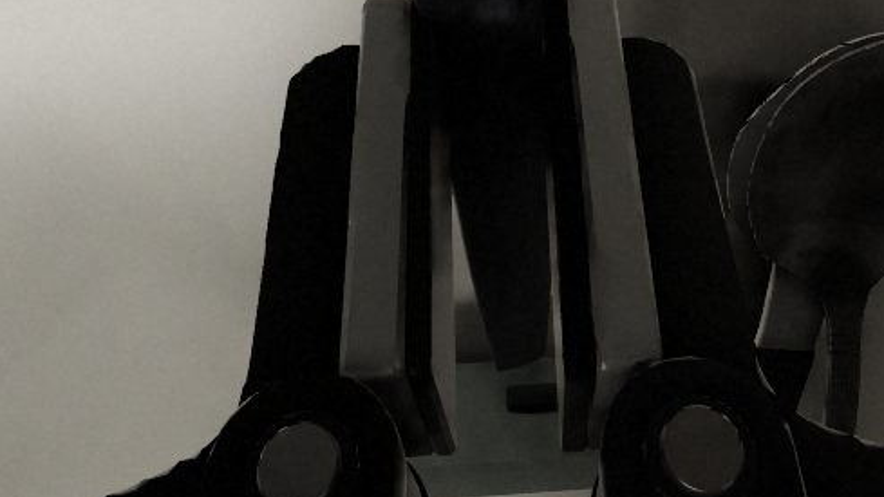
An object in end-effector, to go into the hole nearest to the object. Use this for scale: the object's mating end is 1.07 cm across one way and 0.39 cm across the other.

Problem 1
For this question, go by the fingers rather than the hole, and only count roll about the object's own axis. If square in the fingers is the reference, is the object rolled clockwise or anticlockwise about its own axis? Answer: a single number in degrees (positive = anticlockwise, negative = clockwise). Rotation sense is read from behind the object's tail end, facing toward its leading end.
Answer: 15

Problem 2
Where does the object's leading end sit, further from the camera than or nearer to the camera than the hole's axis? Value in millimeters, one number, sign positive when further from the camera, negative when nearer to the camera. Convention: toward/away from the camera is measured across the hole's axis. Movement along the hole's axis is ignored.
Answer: 7.0

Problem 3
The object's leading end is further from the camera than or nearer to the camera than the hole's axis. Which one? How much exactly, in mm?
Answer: further, 7.0 mm

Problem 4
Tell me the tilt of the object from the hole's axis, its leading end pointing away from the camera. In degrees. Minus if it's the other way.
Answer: 0

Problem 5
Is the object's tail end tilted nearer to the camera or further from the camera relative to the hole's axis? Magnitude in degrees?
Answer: 0 degrees

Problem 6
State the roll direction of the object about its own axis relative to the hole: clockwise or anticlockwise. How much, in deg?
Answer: anticlockwise, 14 degrees

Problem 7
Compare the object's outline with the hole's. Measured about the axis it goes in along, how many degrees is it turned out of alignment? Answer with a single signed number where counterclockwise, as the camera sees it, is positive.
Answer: +14 degrees
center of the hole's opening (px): (538, 398)
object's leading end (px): (519, 358)
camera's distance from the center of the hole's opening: 17.0 cm
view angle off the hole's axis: 16 degrees
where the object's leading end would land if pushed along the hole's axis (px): (519, 360)
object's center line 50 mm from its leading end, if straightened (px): (510, 241)
